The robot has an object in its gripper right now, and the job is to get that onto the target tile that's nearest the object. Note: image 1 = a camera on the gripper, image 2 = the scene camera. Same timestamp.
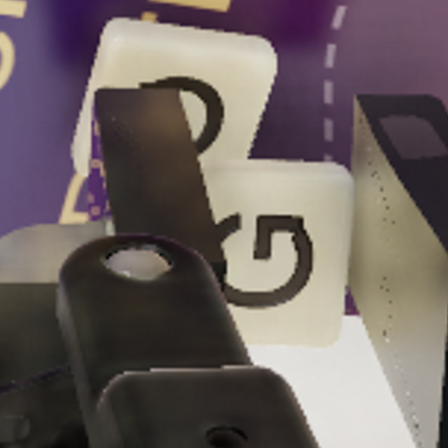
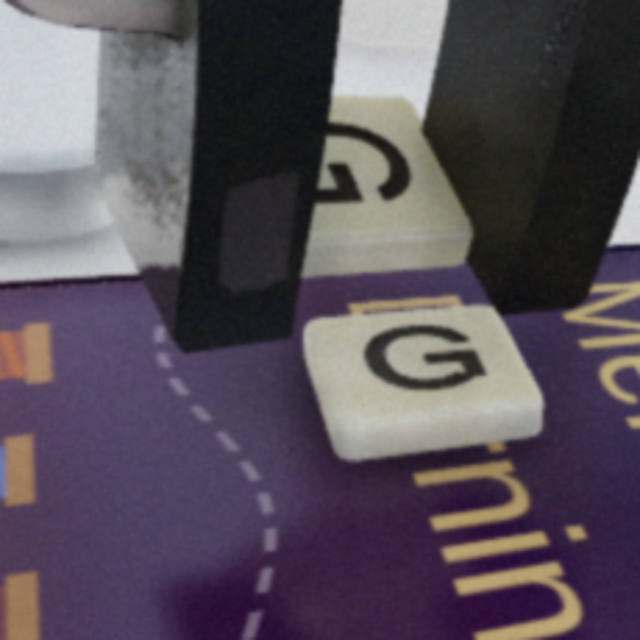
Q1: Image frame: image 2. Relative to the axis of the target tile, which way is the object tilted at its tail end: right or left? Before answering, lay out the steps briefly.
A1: Leading end at (334, 198)
10 mm back along its center line: (351, 112)
If it were straight, that would be at (329, 93)
The difference has a component of 21.6 px right
At about 12.51 px/mm, that's 21.6 / 12.51 = 1.7 mm
Its tail end leans asin(1.7 / 10) = 10° that way, so its leading end points left
=> right

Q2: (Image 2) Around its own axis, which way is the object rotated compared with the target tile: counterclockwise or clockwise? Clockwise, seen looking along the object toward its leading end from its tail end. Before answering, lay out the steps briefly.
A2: Across its leading end, its midline runs from (219, 202) to (437, 194)
Matched to the target tile, that would run from (217, 191) to (441, 203)
So it's rolled about 8° counterclockwise
=> counterclockwise

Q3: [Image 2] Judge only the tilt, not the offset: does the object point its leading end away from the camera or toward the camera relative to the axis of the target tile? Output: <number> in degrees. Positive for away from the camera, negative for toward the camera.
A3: 16

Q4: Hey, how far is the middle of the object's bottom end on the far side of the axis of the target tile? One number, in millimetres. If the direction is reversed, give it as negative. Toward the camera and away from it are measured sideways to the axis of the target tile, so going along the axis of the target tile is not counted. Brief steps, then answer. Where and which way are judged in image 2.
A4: Image 2: leading end at (334, 198), target tile at (422, 357)
Image 1: leading end at (250, 246), target tile at (175, 120)
Let g be the gap along the axis, d the offset away from image 2's camera, and s the offset to the right in image 2
s ≈ -7.5 mm
In image 2 it looks 14.3 mm out along the axis: 0.84 g + 0.54 d + 0.02 s = 14.3
In image 1 it looks 4.0 mm across the axis (right is positive): -0.61 d - 0.79 s = 4.0
Solving: g = 15.2 mm, d = 3.2 mm
=> 3.2

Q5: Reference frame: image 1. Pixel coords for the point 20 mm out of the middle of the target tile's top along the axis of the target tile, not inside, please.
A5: (207, 234)

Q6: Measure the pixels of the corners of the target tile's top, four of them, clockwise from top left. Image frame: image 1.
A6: (111, 35), (284, 58), (236, 199), (71, 179)

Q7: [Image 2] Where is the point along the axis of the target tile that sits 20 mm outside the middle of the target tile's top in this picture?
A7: (422, 168)

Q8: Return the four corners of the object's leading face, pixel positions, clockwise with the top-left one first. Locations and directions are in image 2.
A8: (190, 127), (404, 126), (472, 266), (251, 283)

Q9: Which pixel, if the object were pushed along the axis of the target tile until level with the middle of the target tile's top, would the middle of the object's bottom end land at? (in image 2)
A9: (340, 339)

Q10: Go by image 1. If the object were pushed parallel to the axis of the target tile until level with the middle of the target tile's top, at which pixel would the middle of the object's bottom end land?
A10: (224, 160)
